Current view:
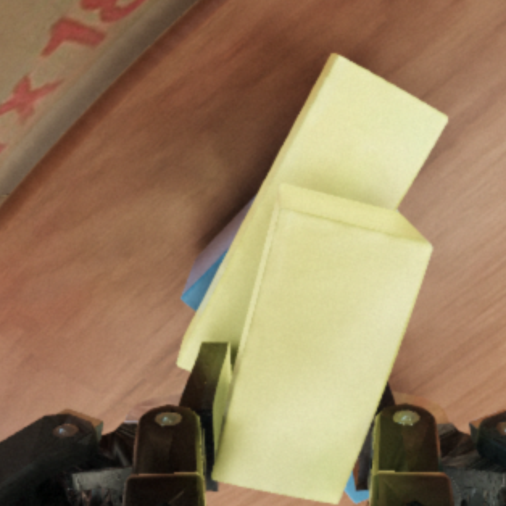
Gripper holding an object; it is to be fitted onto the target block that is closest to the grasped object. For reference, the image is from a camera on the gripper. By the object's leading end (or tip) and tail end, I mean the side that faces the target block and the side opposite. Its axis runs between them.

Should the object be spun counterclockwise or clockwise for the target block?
Clockwise
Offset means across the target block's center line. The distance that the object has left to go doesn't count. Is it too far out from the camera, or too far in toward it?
Too far out from the camera, 13 mm.
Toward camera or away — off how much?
13 mm away from the camera.
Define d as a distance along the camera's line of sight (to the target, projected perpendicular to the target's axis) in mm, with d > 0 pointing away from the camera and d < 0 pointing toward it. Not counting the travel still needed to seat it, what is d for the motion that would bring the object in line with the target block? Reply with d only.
-13
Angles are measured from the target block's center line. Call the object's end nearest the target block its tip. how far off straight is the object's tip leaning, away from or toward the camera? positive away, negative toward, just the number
+8°
